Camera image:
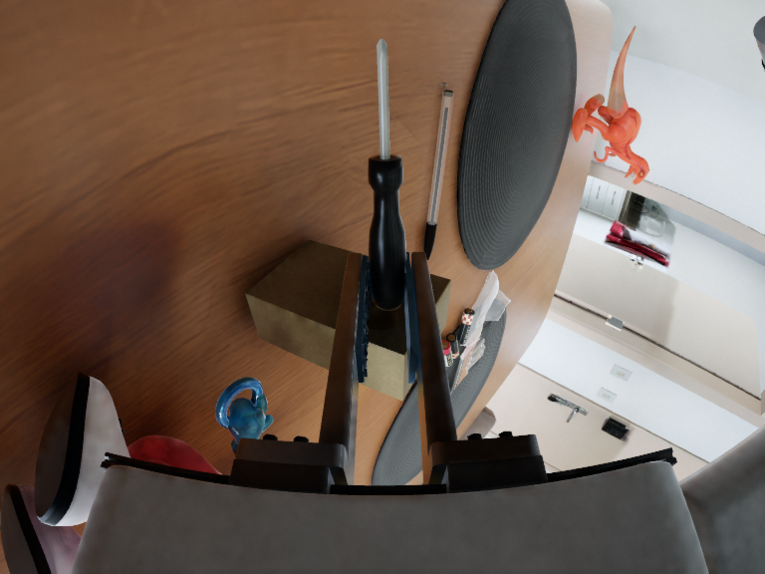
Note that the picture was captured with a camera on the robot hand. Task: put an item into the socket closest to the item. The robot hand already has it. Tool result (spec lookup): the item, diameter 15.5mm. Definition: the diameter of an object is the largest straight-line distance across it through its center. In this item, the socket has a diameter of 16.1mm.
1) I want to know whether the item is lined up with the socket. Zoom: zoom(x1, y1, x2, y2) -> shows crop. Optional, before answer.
zoom(320, 180, 490, 350)
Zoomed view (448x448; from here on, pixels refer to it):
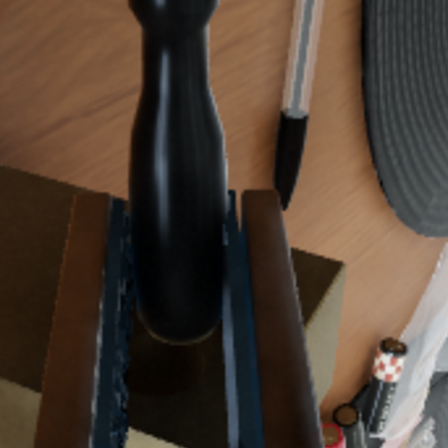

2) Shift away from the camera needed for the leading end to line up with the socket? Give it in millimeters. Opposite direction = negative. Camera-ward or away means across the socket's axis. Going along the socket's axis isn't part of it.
-2.2

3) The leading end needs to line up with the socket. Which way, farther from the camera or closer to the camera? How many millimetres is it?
Closer, 2.2 mm

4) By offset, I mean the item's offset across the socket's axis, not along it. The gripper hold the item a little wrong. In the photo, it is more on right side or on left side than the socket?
Right side

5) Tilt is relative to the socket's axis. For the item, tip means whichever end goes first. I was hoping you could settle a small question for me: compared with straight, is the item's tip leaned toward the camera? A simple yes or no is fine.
Yes

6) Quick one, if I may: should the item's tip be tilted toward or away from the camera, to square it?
Away
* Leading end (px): (181, 327)
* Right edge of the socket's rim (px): (205, 361)
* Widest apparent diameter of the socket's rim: 94 px
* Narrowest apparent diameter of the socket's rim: 65 px
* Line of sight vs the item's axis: 51°
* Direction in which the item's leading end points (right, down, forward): [0.03, 0.81, 0.59]
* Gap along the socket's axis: 6.0 mm
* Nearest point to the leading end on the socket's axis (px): (156, 336)
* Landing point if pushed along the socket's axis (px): (181, 353)
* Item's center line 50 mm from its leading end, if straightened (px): (178, 55)
